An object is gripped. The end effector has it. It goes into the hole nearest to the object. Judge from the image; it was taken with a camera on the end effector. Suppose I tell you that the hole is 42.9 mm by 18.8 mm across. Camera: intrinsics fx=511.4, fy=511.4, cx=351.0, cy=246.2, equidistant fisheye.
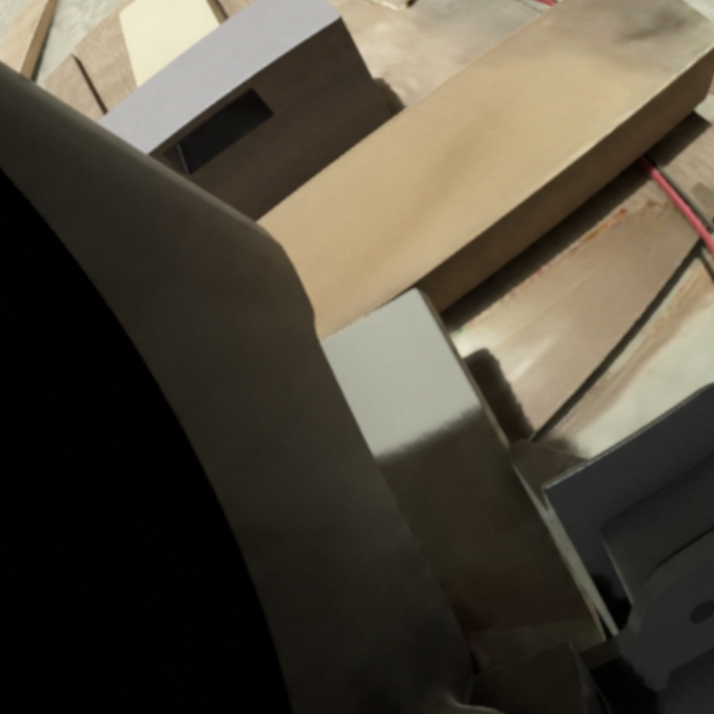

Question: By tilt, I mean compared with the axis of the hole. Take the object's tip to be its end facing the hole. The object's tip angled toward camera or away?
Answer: toward
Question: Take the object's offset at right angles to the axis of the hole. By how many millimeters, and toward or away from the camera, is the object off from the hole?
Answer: 9.5 mm toward the camera.
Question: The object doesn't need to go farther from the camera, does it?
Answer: Yes, it does.
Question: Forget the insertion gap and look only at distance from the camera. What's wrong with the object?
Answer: Too close to the camera.
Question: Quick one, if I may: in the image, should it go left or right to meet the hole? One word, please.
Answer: left
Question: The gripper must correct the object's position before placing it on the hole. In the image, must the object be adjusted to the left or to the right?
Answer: To the left
